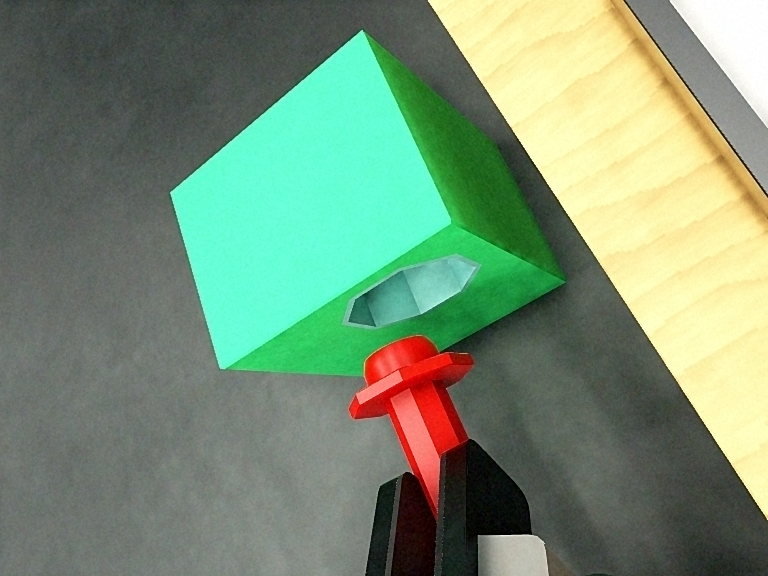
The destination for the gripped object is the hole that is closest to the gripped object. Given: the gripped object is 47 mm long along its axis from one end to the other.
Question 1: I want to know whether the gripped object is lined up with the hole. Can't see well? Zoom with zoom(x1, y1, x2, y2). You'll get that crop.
zoom(220, 190, 550, 520)
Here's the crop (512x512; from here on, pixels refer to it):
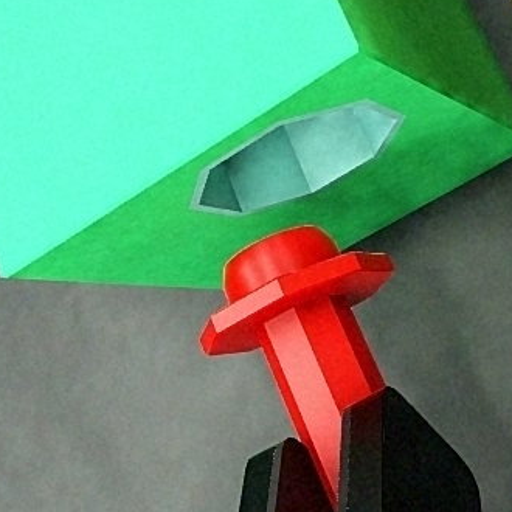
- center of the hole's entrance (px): [297, 162]
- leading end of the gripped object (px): [272, 249]
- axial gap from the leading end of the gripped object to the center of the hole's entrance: 10 mm
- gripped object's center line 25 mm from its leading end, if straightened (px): [335, 409]
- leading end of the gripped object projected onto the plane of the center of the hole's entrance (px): [249, 189]
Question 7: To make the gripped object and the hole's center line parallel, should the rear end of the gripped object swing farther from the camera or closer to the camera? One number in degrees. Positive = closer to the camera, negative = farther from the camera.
1
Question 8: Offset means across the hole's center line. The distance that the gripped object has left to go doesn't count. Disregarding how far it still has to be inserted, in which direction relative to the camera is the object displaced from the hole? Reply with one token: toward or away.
away
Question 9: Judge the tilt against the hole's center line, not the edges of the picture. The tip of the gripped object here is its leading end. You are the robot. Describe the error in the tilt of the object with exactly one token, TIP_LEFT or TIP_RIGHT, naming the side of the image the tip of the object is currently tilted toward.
TIP_LEFT
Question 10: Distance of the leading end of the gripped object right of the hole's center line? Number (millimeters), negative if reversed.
-8
